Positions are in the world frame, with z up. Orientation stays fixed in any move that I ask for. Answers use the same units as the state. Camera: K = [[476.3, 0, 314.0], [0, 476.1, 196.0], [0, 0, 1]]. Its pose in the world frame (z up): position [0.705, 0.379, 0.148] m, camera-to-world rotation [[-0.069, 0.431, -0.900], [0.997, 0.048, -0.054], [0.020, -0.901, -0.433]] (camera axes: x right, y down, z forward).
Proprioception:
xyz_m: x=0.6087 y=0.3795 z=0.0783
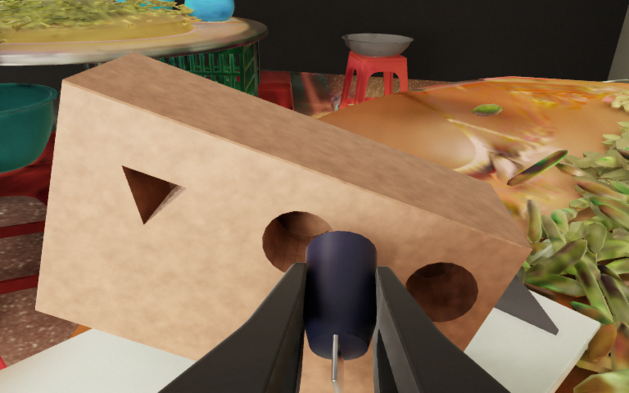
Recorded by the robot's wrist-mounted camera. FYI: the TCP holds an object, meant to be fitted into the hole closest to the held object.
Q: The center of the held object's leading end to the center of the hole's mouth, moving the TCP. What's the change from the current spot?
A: x=-0.0038 y=-0.0112 z=-0.0003
